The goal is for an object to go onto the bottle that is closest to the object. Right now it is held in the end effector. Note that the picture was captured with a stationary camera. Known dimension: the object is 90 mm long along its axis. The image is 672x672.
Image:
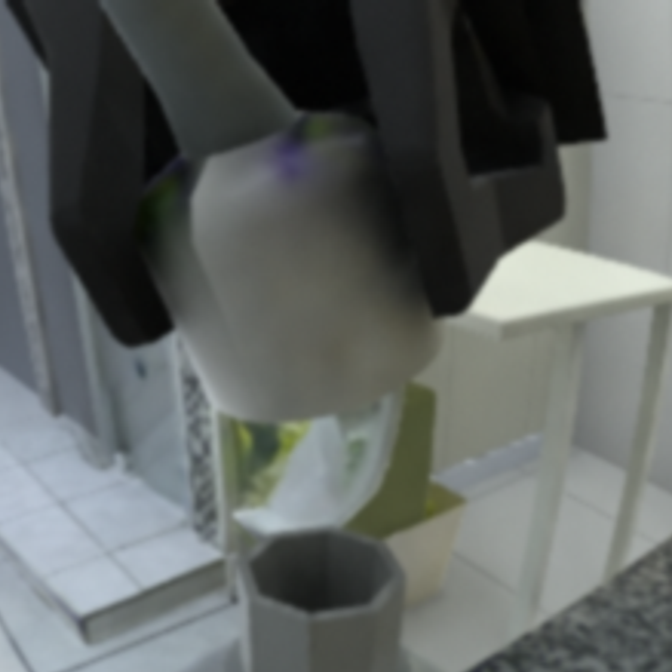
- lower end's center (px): (322, 349)
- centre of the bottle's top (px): (321, 568)
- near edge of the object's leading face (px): (330, 415)
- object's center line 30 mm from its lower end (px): (210, 62)
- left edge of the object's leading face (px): (205, 379)
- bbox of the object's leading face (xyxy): [205, 292, 446, 423]
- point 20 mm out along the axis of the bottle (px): (321, 406)
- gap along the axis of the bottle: 26.0 mm
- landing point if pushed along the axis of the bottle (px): (323, 567)
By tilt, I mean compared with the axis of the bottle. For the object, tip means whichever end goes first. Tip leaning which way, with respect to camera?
Away from the camera.
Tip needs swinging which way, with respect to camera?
Toward the camera.
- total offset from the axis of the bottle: 0.4 mm
